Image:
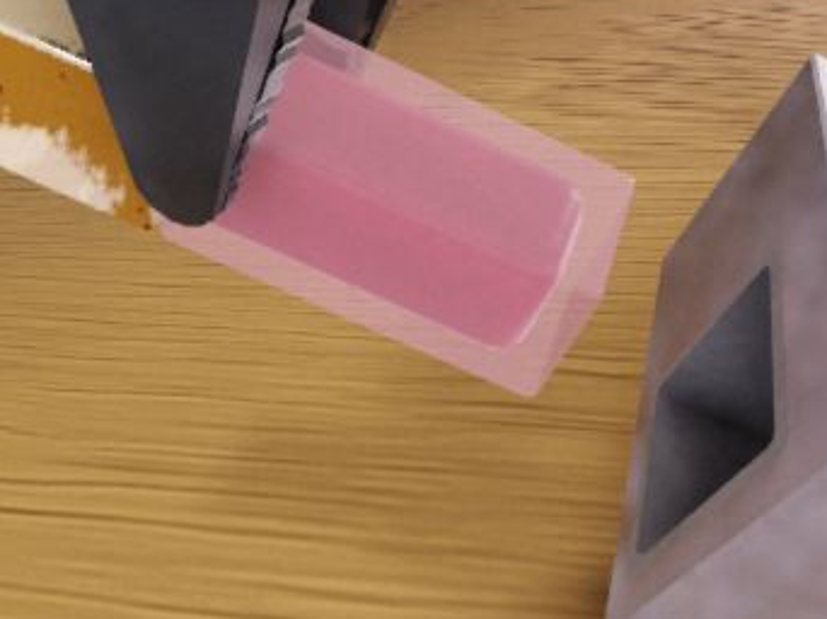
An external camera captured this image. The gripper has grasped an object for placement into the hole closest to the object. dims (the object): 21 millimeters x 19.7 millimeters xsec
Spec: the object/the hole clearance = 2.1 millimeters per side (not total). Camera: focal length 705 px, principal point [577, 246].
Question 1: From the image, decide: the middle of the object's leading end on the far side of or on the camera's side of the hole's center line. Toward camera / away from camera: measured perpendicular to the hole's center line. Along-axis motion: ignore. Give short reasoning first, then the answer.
Leading end at [586, 291], hole at [703, 408]
Gap along the axis ≈ 15.7 mm
Pushed straight in, it lands at [706, 348]
Its miss has a component of 21.9 px away from the camera
Scale that way ≈ 3.19 px/mm
Offset = 21.9 / 3.19 = 6.9 mm
Answer: far side
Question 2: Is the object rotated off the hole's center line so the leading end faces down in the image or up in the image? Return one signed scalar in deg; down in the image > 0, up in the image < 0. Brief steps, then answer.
Leading end at [586, 291]
50 mm back along its center line: [167, 98]
If it were straight, that would be at [165, 90]
The difference has a component of 6.5 px down in the image
At about 9.39 px/mm, that's 6.5 / 9.39 = 0.7 mm
Its rear end leans asin(0.7 / 50) = 1° that way, so its leading end points up in the image
Answer: -1
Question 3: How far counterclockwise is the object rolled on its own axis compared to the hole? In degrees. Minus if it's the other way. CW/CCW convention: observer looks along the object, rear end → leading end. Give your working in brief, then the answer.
Across its leading end, its midline runs from [564, 358] to [604, 234]
Matched to the hole, that would run from [568, 352] to [601, 240]
So it's rolled about 6° clockwise
Answer: -6
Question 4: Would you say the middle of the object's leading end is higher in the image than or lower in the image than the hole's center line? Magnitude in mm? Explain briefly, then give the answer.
Leading end at [586, 291], hole at [703, 408]
Gap along the axis ≈ 15.7 mm
Pushed straight in, it lands at [706, 348]
Its miss has a component of 55.8 px up in the image
Scale that way ≈ 9.0 px/mm
Offset = 55.8 / 9.0 = 6.2 mm
Answer: higher, 6.2 mm
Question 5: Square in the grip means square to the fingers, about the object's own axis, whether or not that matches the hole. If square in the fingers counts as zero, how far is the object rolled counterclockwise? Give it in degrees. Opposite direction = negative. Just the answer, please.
-13
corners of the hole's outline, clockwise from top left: [769, 260], [775, 441], [634, 562], [658, 388]
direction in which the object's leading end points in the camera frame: [0.90, 0.42, 0.10]
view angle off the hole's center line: 69°
